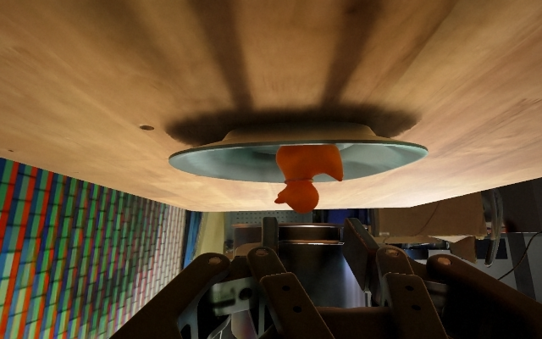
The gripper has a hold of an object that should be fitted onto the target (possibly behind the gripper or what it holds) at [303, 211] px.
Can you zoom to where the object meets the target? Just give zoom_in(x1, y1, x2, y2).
zoom_in(150, 109, 380, 339)
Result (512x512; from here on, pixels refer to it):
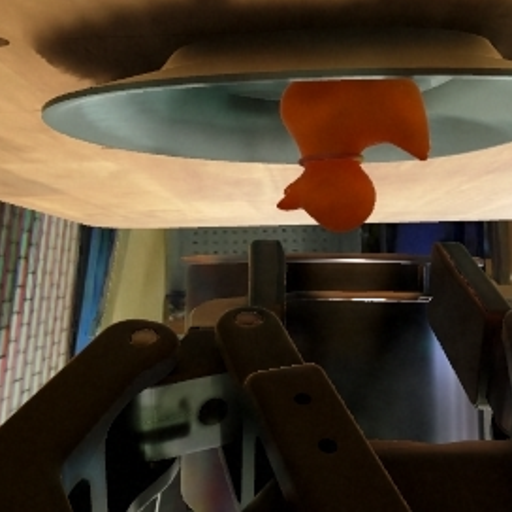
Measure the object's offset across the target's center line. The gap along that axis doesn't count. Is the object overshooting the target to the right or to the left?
left
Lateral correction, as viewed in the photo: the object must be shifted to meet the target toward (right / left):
Right
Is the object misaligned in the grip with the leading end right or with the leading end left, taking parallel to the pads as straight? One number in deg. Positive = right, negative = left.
0
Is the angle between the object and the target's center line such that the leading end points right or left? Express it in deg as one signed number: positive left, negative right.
-1
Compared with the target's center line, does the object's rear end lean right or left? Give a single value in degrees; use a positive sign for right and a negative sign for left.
-1
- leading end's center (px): [328, 259]
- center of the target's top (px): [341, 228]
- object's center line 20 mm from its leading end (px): [329, 323]
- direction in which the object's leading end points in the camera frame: [0.00, -0.98, 0.22]
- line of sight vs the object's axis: 88°
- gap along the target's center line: 10 mm
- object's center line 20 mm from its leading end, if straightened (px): [331, 323]
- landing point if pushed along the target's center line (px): [327, 229]
